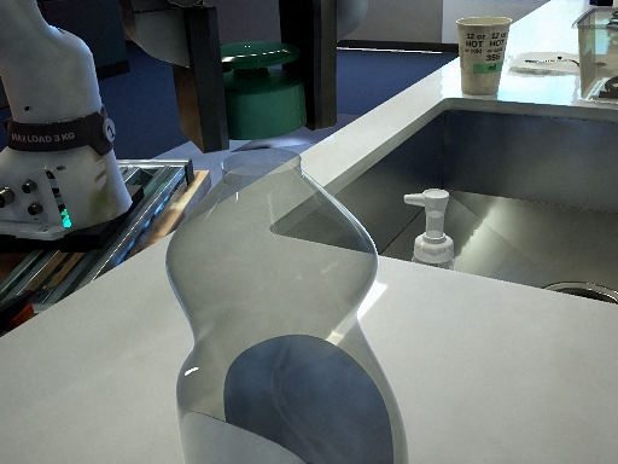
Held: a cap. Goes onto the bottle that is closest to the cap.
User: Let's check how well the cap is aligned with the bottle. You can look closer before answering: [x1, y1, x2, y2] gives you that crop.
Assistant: [160, 0, 390, 230]
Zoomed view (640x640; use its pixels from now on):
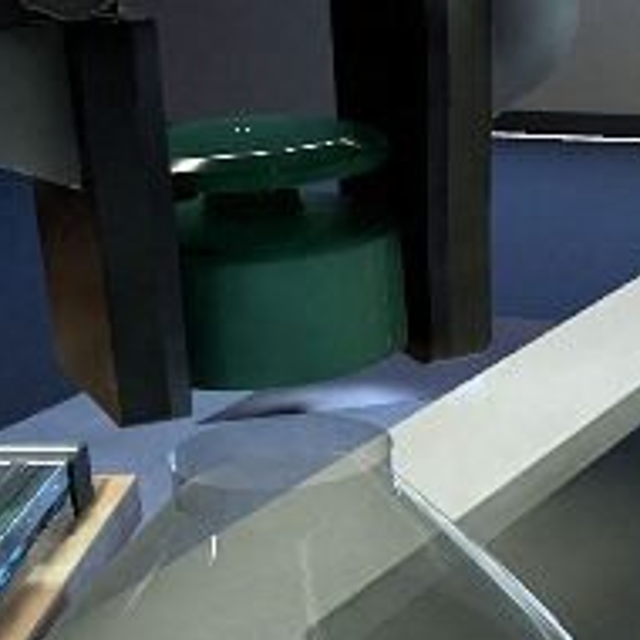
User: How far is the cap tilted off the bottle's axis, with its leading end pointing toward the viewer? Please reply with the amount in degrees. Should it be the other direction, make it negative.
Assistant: -0.8
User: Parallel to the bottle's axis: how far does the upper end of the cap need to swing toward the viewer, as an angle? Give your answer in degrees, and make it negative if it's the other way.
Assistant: -0.8
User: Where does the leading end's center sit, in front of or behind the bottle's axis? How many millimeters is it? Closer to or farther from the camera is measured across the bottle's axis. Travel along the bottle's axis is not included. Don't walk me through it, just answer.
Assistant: 5.5 mm behind
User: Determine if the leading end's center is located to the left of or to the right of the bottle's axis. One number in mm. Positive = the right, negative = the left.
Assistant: -0.7
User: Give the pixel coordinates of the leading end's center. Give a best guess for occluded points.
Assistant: [265, 346]
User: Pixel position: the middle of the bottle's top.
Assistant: [284, 488]
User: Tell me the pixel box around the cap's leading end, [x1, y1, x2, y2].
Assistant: [122, 306, 407, 392]
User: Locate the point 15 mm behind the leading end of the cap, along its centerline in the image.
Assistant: [251, 201]
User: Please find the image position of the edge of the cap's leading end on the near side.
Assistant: [269, 390]
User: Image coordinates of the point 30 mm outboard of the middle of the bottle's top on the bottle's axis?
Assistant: [257, 199]
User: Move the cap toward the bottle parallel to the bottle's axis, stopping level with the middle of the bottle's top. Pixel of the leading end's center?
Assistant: [277, 471]
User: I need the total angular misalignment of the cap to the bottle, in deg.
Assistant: 0.8
